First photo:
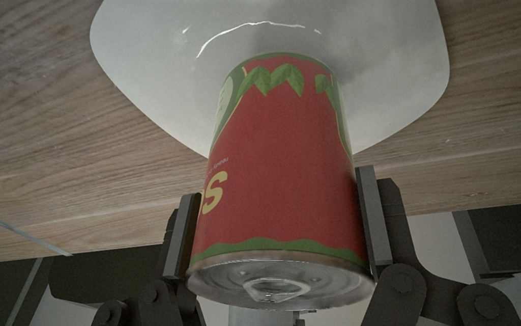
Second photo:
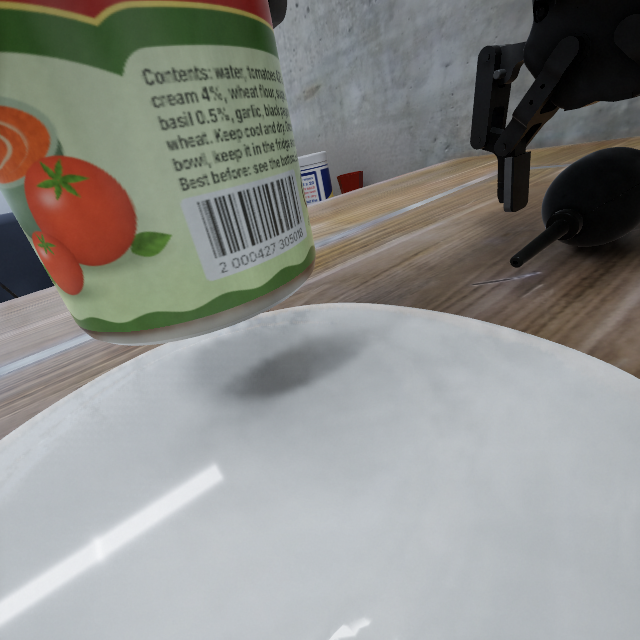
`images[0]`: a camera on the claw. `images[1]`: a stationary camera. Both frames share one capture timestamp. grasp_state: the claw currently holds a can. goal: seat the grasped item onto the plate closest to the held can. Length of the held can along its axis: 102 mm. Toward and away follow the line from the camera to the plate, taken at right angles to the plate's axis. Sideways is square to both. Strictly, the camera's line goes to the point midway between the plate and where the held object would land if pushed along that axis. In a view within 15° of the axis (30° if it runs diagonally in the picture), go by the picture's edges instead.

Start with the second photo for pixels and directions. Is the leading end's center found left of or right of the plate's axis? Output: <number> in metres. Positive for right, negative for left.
0.0112

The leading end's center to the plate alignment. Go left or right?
left

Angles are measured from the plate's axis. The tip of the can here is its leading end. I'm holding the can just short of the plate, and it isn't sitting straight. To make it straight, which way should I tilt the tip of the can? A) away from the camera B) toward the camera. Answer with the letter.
B

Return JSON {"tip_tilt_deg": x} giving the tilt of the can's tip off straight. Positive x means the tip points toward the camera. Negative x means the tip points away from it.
{"tip_tilt_deg": -2}

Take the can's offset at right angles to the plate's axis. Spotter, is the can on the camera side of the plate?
No

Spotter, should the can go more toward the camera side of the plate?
Yes

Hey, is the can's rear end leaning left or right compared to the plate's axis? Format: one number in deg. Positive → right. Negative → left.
1

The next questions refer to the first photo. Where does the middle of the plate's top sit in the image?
[270, 97]

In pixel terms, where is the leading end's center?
[280, 98]

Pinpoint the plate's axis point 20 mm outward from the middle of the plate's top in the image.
[268, 118]

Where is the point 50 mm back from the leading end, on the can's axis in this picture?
[279, 173]

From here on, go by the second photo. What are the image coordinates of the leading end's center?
[208, 289]

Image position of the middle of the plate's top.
[217, 422]

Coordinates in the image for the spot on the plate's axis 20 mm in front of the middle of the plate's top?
[189, 361]

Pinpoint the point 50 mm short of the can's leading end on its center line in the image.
[138, 90]

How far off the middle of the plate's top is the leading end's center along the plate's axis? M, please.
0.0289 m

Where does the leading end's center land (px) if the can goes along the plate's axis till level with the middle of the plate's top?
[238, 369]

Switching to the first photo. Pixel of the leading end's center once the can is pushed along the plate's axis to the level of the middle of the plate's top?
[281, 67]

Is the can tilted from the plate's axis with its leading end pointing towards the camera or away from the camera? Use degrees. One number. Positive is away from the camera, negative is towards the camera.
-1

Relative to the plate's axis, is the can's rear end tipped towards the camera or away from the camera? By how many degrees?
away, 1°
